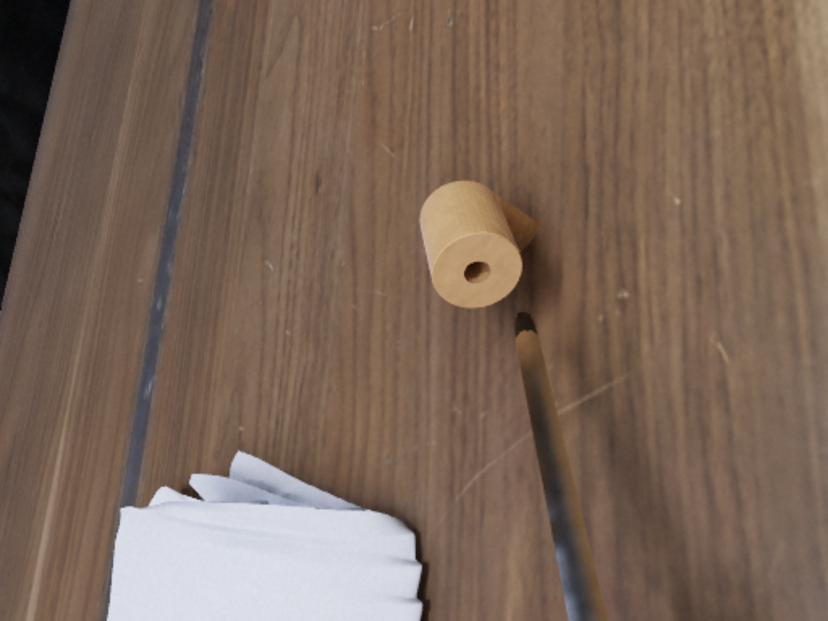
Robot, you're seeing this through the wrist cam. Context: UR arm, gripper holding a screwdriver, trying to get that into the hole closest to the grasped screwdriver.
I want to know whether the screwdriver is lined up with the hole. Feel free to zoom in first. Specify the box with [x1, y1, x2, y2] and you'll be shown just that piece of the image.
[430, 190, 600, 360]
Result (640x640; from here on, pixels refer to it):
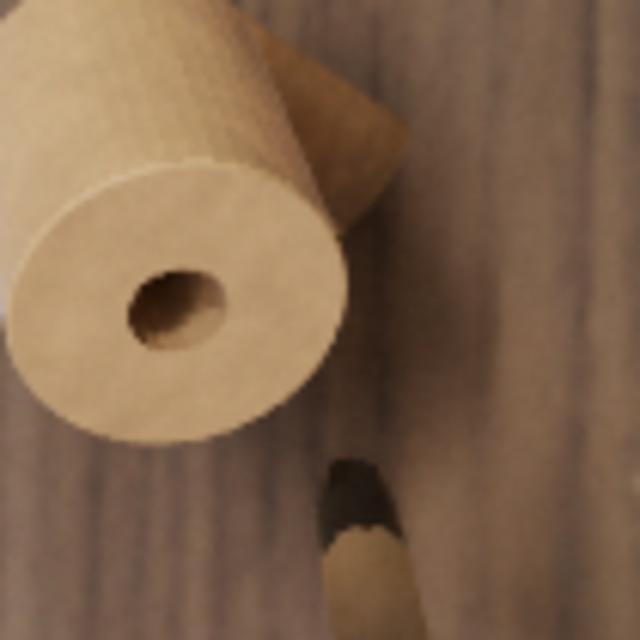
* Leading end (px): (344, 468)
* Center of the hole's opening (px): (177, 310)
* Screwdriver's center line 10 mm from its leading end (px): (359, 537)
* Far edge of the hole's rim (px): (191, 348)
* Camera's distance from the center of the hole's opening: 20.2 cm
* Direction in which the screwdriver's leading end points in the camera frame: [0.02, -0.53, 0.85]

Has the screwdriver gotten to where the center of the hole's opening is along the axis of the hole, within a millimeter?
No
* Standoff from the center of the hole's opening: 10.3 mm
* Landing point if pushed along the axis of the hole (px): (315, 390)
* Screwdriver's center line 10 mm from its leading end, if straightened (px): (374, 548)

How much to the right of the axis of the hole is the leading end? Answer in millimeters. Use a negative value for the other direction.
8.4

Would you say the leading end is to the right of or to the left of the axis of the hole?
Right

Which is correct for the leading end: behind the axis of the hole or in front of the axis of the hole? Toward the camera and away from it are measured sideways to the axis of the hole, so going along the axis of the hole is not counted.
Behind

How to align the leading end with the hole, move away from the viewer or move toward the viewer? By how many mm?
12.5 mm toward

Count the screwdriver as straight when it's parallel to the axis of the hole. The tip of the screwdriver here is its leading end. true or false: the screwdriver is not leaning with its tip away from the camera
false

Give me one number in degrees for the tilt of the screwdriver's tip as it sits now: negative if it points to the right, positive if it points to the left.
-5°
